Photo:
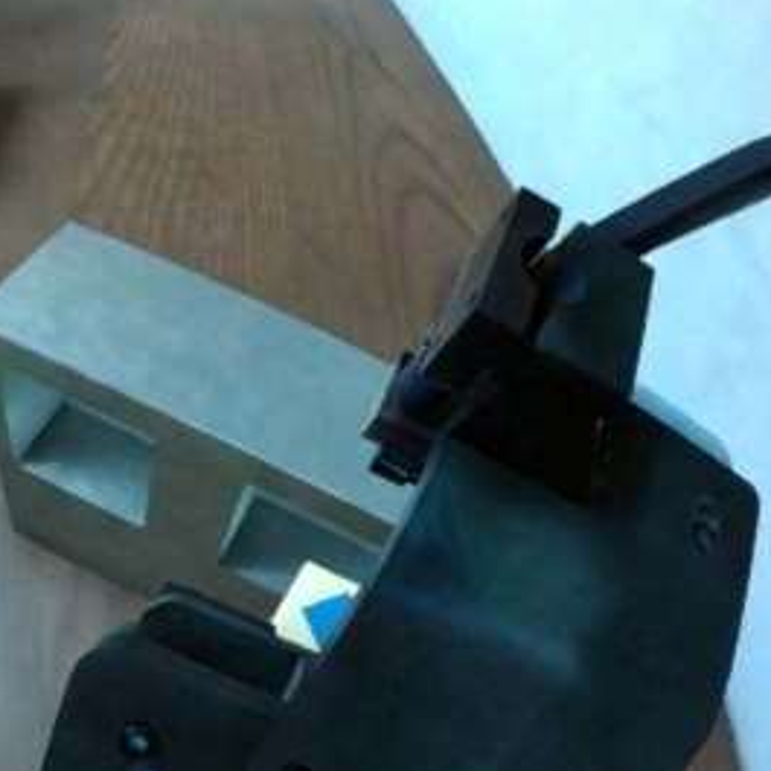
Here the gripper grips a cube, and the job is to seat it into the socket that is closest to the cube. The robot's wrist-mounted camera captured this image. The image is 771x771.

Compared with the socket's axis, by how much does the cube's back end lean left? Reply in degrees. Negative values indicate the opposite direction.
0
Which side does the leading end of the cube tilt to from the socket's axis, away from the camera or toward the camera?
toward
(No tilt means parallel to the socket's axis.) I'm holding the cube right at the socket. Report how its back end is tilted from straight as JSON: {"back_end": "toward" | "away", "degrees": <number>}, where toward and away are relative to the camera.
{"back_end": "away", "degrees": 2}
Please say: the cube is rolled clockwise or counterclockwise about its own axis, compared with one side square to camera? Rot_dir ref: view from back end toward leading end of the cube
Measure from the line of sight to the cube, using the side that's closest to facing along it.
clockwise
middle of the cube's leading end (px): [367, 632]
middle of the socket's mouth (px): [309, 566]
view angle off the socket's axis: 61°
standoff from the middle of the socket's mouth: 13.5 mm
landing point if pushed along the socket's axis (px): [381, 592]
